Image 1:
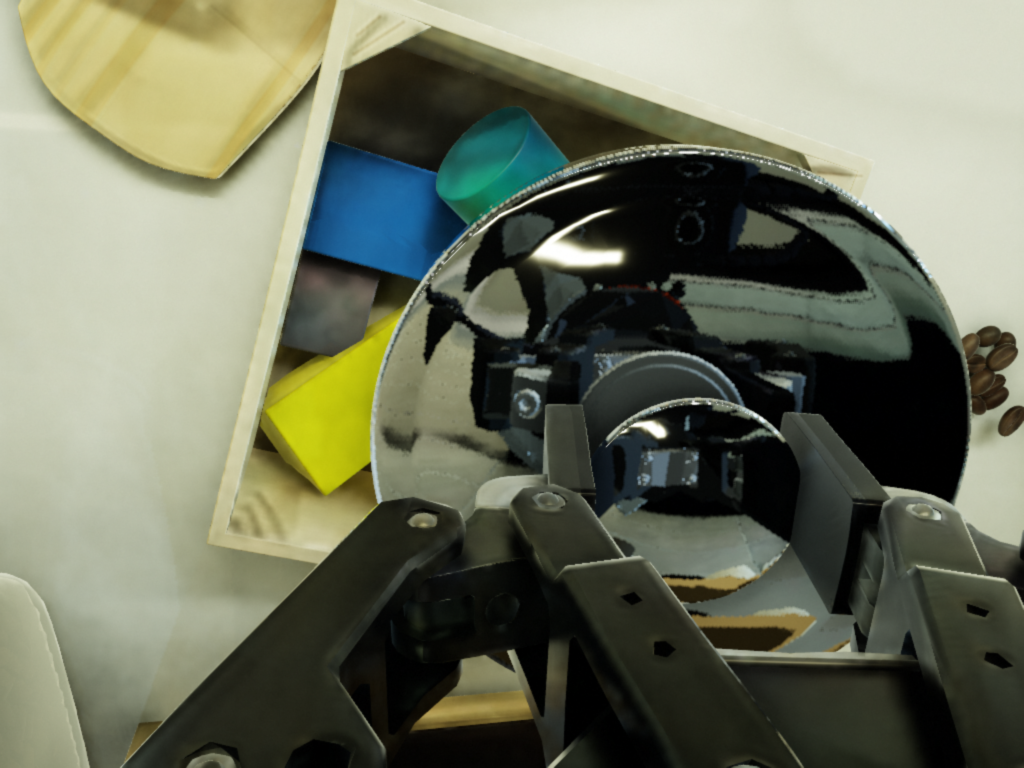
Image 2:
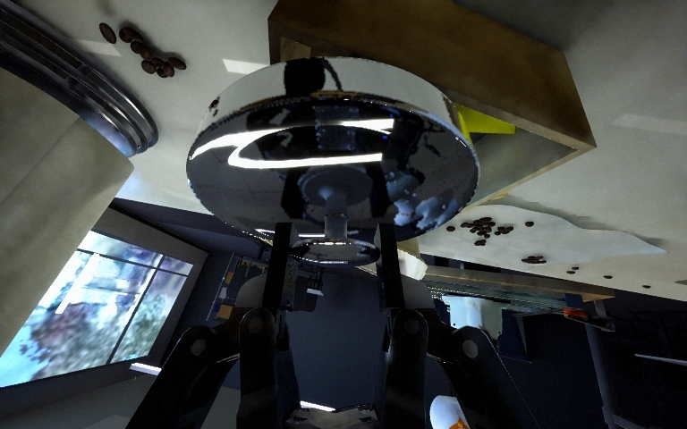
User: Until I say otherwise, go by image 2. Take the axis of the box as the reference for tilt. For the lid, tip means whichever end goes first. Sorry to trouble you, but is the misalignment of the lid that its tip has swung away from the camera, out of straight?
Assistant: Yes
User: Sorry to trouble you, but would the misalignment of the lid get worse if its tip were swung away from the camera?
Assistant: Yes
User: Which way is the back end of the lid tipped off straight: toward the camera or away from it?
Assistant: The back end is tipped toward the camera.
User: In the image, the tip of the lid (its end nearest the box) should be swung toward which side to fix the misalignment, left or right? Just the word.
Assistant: right
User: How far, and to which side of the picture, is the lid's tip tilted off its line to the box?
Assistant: 11° to the left
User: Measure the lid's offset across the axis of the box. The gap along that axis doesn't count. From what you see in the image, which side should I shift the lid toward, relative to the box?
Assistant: The right
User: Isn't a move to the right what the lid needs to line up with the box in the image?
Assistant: Yes
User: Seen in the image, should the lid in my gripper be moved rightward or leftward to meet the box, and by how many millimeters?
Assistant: Rightward, 24.2 mm
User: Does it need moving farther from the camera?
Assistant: Yes.
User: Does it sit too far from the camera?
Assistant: No.
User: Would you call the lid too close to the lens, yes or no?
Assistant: Yes
